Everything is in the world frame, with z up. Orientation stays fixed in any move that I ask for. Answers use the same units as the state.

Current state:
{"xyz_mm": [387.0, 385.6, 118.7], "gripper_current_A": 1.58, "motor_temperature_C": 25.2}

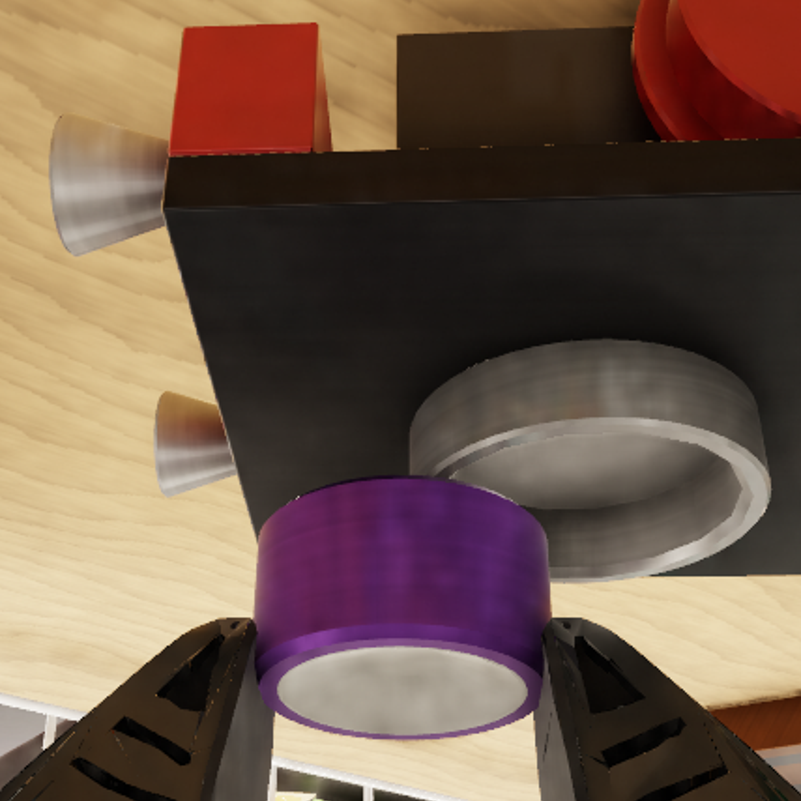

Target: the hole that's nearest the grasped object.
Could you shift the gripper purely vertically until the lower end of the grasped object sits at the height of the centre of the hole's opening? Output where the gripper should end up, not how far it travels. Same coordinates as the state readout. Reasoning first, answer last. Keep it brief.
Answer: Now at [387.0, 385.6, 118.7]
Move by [0.0, 0.0, -2.9]
x: 387.0 + 0.0 = 387.0
y: 385.6 + 0.0 = 385.6
z: 118.7 - 2.9 = 115.8
=> [387.0, 385.6, 115.8]
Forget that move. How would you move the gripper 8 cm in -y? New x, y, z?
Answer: [387.0, 305.6, 118.7]
